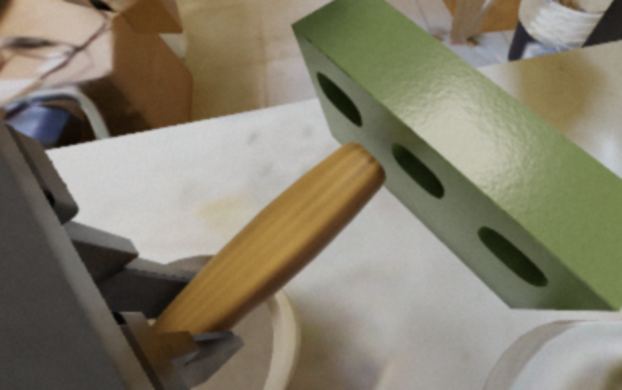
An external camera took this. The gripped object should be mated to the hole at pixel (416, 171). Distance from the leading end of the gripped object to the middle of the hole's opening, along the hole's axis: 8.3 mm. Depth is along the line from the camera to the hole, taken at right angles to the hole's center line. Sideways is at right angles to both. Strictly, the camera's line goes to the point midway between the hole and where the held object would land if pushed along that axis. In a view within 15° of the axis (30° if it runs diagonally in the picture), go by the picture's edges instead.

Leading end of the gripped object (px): [371, 158]
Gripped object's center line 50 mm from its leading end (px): [279, 243]
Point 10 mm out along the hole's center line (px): [400, 187]
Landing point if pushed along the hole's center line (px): [384, 146]
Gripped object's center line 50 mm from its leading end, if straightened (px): [276, 242]

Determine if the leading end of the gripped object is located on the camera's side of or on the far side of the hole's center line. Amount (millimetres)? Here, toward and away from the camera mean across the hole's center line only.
Hard to tell from this view: probably between 5.0 mm to the far side and 15.0 mm to the far side. A closer look or another angle would help.

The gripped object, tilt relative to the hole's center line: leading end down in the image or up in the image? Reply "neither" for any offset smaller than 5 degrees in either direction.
neither

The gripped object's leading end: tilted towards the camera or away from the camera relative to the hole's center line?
Towards

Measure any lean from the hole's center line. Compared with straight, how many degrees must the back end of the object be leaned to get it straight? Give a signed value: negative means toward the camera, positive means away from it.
-4°
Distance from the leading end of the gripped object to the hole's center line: 21.2 mm
